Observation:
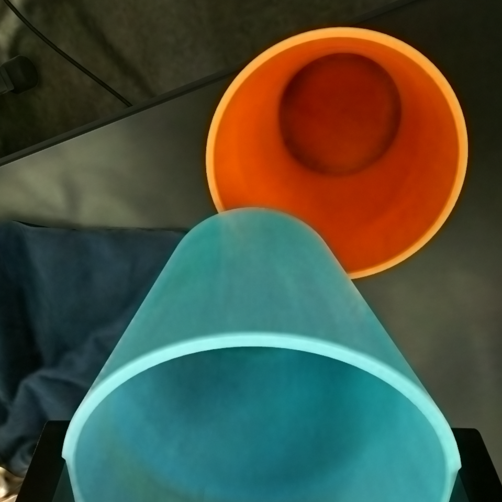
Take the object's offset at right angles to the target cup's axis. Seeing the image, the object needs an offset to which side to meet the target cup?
The right
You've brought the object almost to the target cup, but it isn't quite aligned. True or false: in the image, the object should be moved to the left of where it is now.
False
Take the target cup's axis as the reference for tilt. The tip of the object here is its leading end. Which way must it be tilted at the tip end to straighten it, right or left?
right
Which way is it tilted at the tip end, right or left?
left
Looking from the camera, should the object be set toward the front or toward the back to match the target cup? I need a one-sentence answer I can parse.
It should be set toward the front.
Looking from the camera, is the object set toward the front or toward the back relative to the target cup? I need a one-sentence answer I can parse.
It is set toward the back.
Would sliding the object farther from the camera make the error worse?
Yes
